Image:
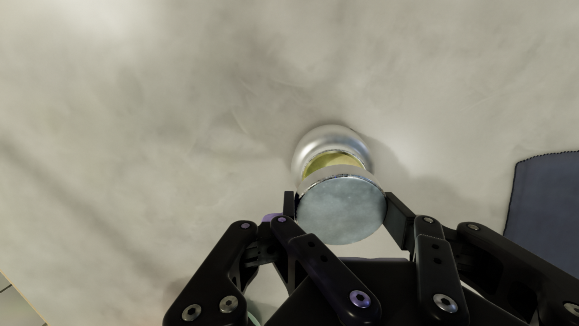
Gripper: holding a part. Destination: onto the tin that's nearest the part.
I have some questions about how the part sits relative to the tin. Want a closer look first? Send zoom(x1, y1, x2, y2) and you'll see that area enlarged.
zoom(280, 120, 430, 270)
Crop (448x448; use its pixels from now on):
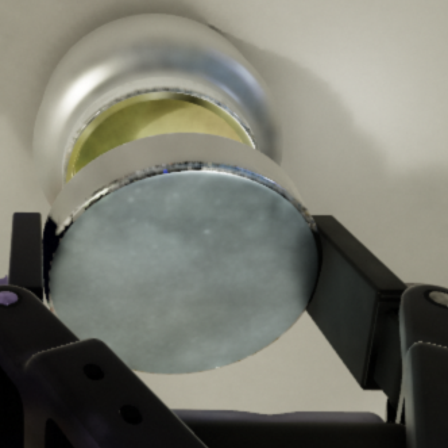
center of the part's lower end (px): (171, 243)
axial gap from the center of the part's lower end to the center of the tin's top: 35.6 mm
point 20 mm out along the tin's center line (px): (167, 214)
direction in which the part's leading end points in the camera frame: [0.02, -0.49, 0.87]
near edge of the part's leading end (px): (151, 134)
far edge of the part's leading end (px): (188, 334)
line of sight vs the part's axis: 41°
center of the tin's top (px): (161, 183)
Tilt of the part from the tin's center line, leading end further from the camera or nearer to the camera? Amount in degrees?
nearer, 11°
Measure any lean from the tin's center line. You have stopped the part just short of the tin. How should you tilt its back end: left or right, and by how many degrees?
Left, 2°
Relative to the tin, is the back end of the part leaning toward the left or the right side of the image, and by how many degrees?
Toward the right side, 2 degrees
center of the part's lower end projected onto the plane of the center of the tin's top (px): (160, 184)
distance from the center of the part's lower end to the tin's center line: 0.4 mm
